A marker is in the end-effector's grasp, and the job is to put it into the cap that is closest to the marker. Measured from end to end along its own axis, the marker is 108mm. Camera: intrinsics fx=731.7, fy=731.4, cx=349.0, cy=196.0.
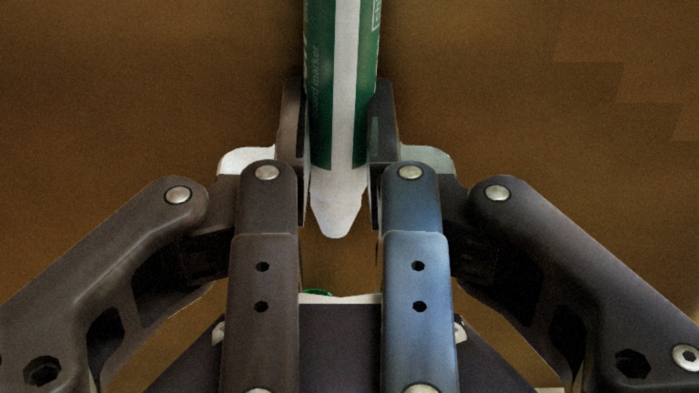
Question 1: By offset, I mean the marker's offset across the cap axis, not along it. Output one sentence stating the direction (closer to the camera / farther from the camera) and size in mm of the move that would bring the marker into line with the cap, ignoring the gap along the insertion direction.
Move it 2.2 mm closer to the camera.
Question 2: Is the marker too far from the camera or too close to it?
Too far from the camera, by 2.2 mm.
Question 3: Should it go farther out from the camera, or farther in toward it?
Farther in toward the camera, 2.2 mm.
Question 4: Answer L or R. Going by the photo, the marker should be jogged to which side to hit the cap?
L
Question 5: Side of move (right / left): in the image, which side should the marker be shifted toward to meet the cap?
Left
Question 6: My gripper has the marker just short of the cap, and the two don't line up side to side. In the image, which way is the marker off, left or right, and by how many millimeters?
Right, 6.3 mm
